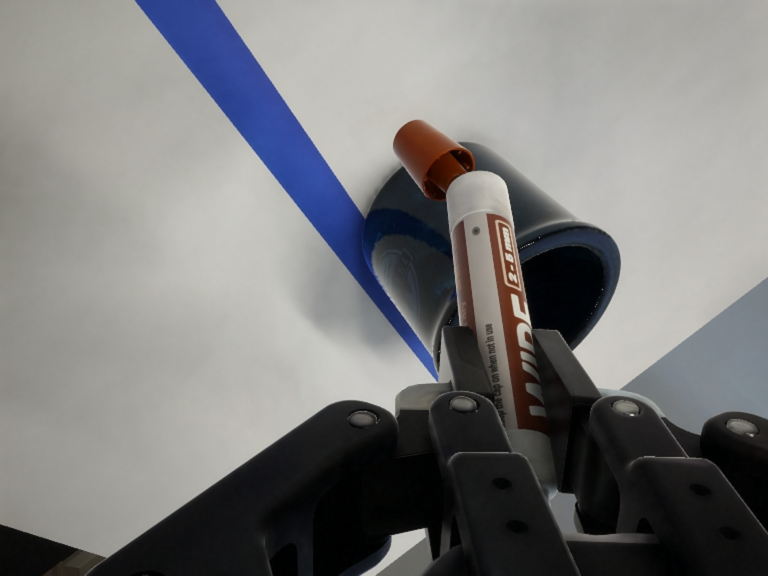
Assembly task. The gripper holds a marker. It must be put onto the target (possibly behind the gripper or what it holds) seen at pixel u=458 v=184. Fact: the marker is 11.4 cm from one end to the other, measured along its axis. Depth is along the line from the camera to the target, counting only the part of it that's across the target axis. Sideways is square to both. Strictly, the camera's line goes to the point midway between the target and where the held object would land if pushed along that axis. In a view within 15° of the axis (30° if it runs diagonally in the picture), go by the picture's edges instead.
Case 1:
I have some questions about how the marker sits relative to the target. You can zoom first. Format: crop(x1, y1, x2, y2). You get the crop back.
crop(410, 130, 580, 300)
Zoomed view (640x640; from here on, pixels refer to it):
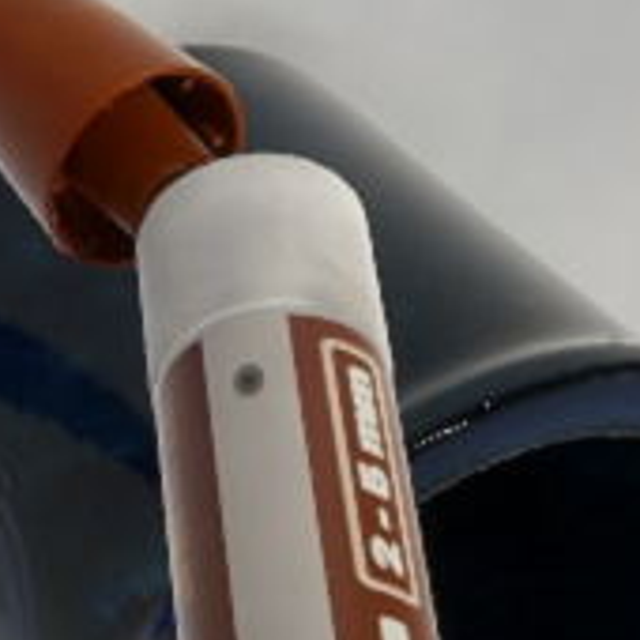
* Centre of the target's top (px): (183, 206)
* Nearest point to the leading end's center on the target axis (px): (229, 251)

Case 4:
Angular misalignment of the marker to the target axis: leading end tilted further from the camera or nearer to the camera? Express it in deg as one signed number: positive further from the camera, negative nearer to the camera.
12

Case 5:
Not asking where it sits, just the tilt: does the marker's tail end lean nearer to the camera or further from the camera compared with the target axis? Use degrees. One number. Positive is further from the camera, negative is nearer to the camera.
-12
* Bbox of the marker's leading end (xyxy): [136, 151, 365, 320]
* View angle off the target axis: 47°

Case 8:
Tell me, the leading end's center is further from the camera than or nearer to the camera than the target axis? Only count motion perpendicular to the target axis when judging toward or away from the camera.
Further
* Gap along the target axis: 6.8 mm
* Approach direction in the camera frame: [-0.46, -0.61, 0.65]
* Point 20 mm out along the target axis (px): (325, 343)
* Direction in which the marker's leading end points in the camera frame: [-0.01, -0.77, 0.63]
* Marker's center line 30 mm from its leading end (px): (291, 530)
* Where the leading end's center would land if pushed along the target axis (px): (203, 194)
